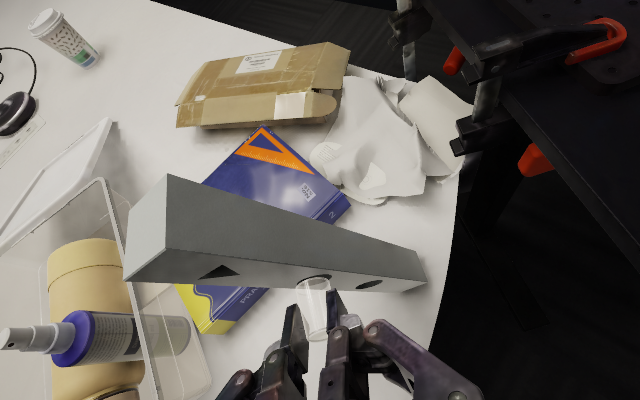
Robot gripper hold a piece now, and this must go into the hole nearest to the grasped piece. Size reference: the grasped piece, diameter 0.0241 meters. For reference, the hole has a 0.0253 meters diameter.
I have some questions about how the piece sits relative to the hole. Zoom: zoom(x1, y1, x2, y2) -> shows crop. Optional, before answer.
zoom(230, 240, 350, 360)
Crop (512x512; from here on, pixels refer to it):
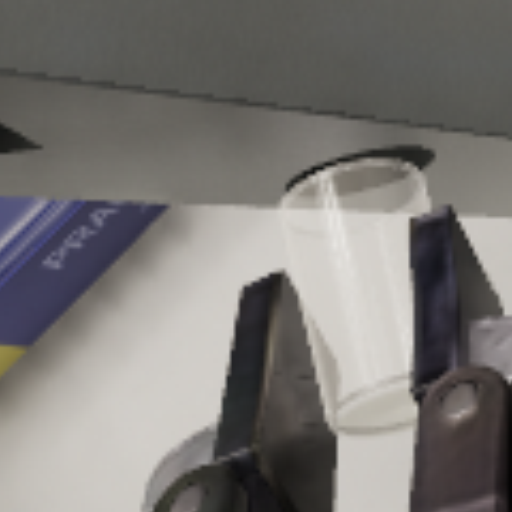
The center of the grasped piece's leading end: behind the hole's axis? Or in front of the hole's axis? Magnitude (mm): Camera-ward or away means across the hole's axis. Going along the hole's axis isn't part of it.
Can't tell exactly from this view: probably between 3.0 mm in front and 9.0 mm behind. I'd look again from closer, or from another side.
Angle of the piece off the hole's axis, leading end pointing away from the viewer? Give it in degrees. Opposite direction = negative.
13
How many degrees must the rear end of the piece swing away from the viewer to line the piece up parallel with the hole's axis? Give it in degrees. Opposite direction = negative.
13
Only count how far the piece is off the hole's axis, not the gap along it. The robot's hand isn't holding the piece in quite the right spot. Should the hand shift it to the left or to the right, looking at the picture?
It should shift it to the right.
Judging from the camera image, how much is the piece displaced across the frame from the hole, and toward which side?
2.2 mm toward the left
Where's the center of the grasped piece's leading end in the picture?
(352, 196)
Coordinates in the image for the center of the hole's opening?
(360, 173)
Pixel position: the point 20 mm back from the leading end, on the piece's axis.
(379, 315)
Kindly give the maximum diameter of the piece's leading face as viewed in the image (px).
148
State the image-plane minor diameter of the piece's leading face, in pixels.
67
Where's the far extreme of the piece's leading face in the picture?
(359, 228)
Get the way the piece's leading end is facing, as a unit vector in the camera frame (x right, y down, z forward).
[-0.23, -0.72, 0.66]
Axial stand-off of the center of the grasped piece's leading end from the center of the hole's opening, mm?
3.4 mm
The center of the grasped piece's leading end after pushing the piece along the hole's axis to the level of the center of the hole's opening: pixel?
(347, 176)
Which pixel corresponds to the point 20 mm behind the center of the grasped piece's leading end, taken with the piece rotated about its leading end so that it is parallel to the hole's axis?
(379, 323)
